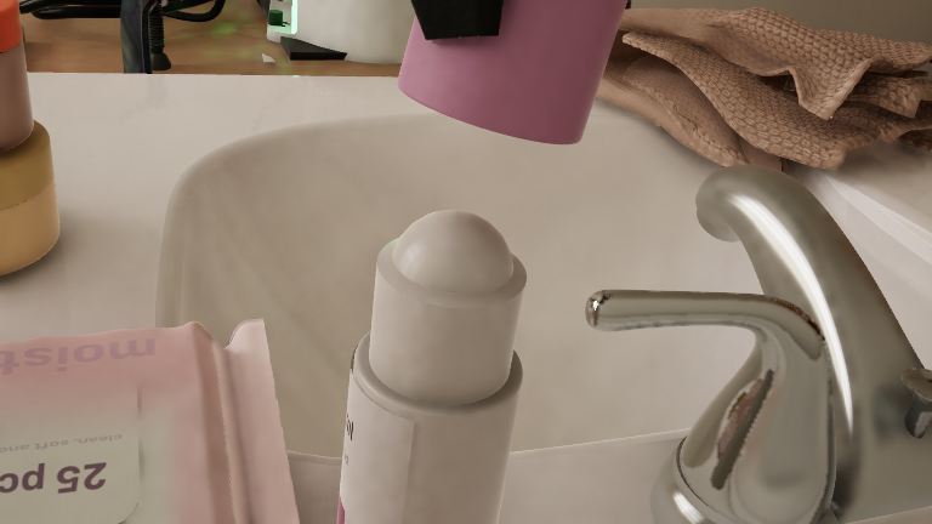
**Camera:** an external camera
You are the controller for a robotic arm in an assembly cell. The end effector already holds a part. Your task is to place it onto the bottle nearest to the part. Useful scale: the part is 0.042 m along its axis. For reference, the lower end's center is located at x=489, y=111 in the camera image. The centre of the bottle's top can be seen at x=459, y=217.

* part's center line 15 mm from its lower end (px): x=512, y=33
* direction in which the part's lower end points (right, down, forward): [-0.28, 0.90, 0.34]
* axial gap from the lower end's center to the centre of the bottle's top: 20 mm
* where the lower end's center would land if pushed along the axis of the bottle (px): x=475, y=203
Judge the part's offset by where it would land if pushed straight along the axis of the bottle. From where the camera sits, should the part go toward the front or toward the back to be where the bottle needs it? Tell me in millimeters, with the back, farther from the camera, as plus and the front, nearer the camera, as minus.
-7 mm
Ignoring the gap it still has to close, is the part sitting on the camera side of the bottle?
No
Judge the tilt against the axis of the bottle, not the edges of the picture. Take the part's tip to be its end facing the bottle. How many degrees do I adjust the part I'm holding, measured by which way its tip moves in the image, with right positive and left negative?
9°
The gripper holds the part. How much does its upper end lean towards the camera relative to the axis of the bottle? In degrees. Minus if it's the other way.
-9
